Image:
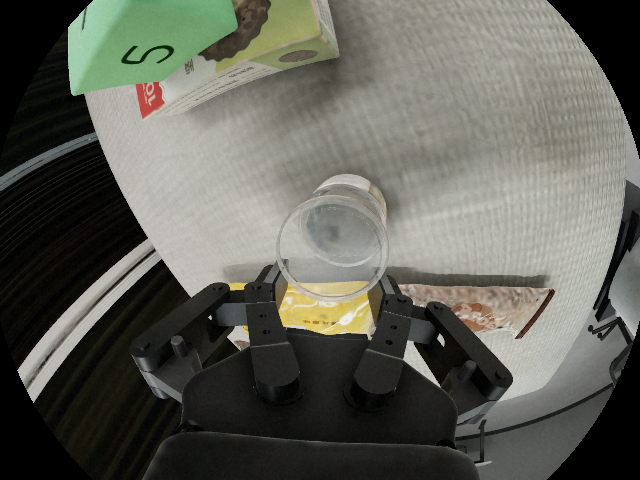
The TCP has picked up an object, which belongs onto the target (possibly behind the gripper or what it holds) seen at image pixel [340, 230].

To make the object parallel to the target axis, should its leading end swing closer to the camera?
yes
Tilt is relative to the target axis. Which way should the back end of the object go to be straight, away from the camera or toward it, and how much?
Away from the camera, 15 degrees.
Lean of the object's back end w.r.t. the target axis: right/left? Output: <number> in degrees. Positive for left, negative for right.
-8
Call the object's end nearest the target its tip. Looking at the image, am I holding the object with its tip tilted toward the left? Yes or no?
Yes
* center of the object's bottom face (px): (332, 250)
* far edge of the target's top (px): (326, 263)
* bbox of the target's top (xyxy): [297, 186, 386, 267]
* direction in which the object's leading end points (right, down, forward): [0.07, -0.36, 0.93]
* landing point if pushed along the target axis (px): (340, 231)
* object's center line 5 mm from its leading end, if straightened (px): (330, 255)
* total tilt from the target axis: 17°
